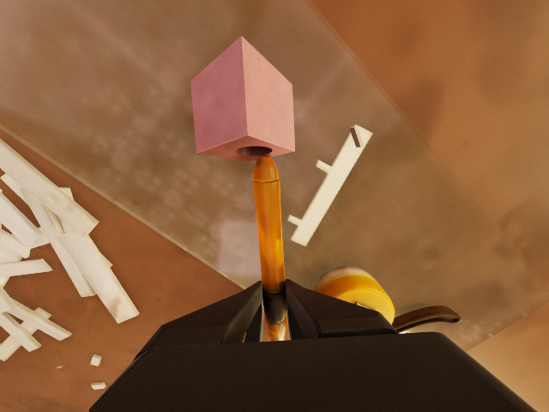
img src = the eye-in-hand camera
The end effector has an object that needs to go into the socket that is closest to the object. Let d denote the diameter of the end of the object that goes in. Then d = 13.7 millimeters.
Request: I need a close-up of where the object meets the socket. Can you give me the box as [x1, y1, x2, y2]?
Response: [170, 100, 340, 270]
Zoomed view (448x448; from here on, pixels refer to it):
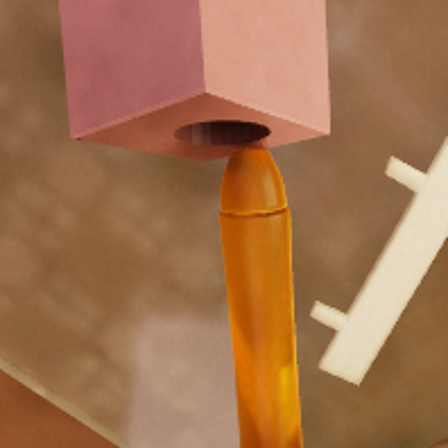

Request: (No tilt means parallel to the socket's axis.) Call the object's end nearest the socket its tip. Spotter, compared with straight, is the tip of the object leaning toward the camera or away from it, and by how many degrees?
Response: Toward the camera, 14°

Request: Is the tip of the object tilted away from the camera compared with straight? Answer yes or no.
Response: no

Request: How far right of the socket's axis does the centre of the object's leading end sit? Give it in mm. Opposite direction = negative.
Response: 4.6

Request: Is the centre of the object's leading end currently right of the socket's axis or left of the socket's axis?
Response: Right

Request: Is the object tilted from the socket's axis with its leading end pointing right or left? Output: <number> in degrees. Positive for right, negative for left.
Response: -1

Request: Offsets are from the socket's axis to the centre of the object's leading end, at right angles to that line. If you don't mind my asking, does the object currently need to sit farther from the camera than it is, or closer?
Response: closer

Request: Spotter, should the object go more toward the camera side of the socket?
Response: Yes

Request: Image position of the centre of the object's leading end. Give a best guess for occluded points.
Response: (249, 148)

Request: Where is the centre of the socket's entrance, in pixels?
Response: (222, 134)

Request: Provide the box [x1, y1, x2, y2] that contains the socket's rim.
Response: [173, 120, 270, 145]

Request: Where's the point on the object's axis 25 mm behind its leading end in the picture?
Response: (259, 277)

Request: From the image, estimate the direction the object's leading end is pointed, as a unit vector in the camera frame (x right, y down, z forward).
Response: [-0.06, -0.95, -0.32]

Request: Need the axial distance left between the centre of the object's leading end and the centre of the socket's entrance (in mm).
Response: 1.5

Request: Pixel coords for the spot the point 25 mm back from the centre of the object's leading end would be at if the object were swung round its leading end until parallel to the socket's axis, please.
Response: (257, 284)

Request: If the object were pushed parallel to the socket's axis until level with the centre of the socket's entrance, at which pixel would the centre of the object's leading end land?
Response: (249, 140)

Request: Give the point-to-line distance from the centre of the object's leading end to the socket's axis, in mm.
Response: 6.8
